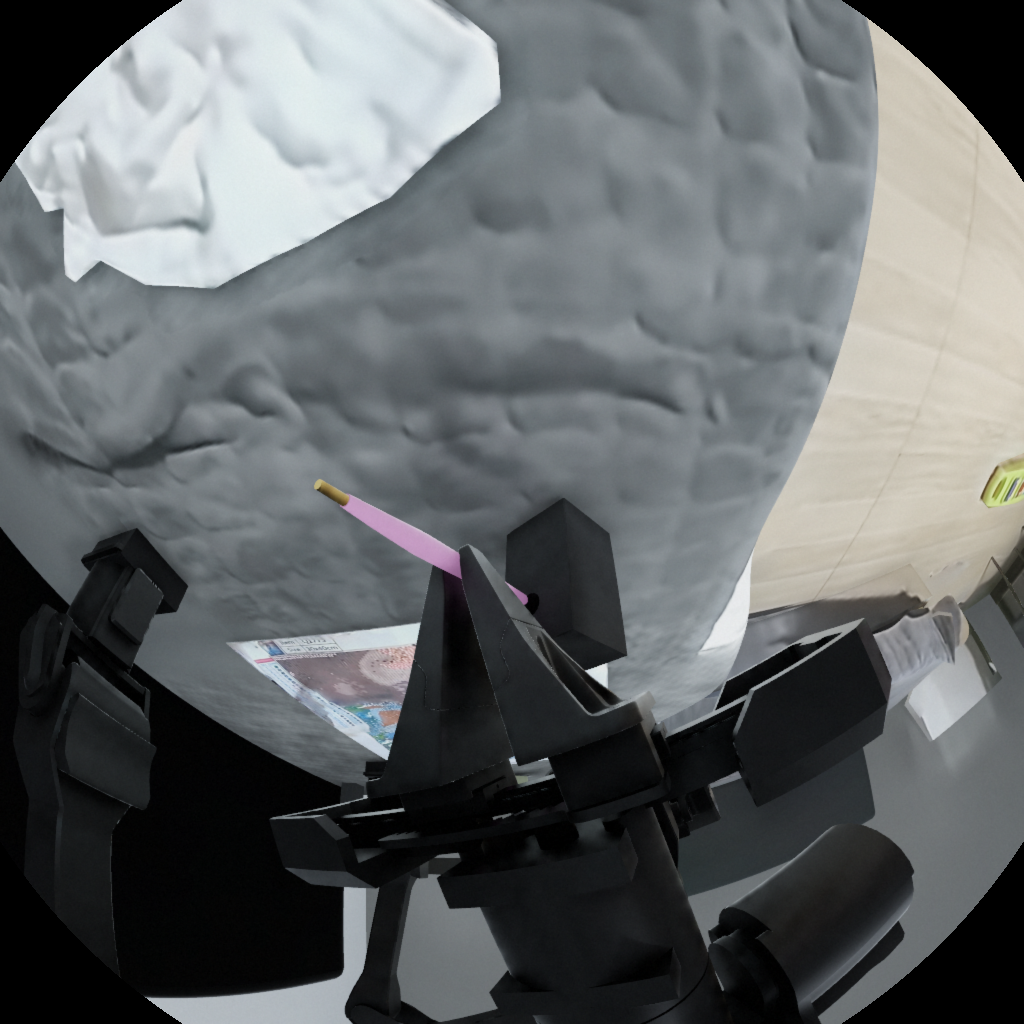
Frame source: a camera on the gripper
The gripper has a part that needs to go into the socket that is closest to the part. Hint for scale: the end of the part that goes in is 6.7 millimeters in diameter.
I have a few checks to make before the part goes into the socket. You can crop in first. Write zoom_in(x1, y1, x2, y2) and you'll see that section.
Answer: zoom_in(480, 550, 580, 650)
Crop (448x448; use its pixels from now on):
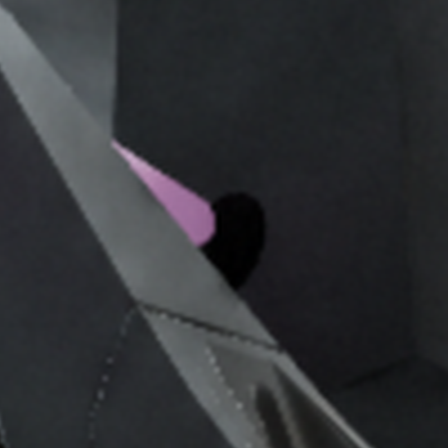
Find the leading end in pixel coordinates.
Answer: (192, 224)
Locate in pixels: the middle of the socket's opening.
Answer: (222, 247)
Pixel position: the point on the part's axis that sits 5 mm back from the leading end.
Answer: (173, 214)
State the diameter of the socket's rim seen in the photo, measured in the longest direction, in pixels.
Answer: 119
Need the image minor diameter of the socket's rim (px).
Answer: 74
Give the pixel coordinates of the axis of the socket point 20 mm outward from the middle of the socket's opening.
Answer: (75, 170)
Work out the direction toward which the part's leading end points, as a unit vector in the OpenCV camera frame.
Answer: [0.40, 0.38, 0.84]
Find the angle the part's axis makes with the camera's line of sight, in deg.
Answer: 25
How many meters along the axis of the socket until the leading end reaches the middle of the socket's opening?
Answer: 0.0020 m
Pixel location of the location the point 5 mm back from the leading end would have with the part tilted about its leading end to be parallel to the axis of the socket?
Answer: (157, 205)
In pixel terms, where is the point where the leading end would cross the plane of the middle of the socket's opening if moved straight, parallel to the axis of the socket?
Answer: (206, 231)
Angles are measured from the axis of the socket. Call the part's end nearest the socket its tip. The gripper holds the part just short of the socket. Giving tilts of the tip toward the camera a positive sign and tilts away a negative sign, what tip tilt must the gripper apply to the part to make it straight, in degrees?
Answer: +28°
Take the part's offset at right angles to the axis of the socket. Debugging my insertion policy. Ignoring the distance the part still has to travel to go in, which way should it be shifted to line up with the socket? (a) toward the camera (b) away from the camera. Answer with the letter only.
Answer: a
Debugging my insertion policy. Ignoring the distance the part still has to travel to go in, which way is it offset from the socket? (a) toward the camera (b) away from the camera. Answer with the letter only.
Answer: b
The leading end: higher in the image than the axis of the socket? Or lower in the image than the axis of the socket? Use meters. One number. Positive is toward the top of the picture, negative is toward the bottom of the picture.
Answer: 0.0007
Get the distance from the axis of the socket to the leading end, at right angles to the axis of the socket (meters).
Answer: 0.0036
